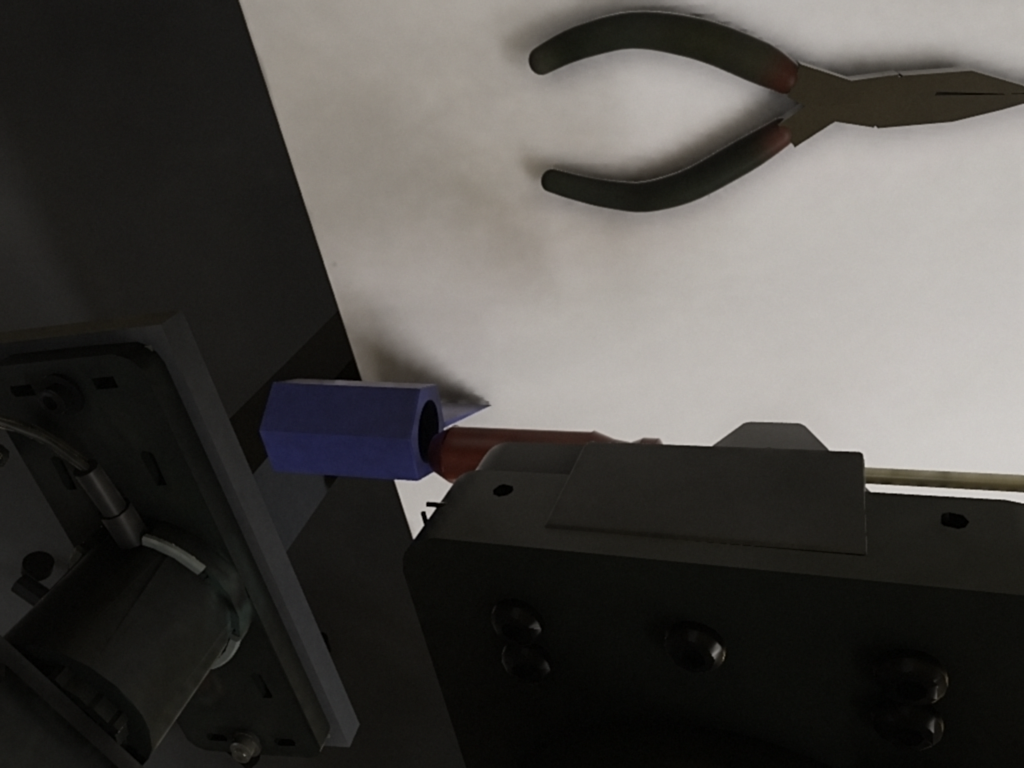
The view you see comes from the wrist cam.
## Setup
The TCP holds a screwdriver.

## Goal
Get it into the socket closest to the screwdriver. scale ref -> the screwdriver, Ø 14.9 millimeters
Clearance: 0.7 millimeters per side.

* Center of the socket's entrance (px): [428, 431]
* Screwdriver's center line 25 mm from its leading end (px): [523, 457]
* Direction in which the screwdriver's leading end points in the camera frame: [-0.92, -0.01, 0.40]
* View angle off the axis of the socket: 71°
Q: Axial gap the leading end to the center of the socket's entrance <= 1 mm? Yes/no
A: Yes
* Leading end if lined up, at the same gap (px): [432, 431]
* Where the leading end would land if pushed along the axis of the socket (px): [430, 453]
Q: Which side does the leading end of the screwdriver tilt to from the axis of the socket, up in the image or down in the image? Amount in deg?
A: 1° down
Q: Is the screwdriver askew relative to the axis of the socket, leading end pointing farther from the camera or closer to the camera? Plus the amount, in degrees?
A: 11° farther
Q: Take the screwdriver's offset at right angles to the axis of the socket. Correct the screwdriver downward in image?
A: No
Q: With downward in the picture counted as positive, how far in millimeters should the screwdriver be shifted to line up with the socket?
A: -5.5 mm
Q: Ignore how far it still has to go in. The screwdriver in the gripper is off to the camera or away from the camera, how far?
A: Away from the camera, 2.6 mm.
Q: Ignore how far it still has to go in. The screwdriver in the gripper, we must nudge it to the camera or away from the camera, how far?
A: To the camera, 2.6 mm.
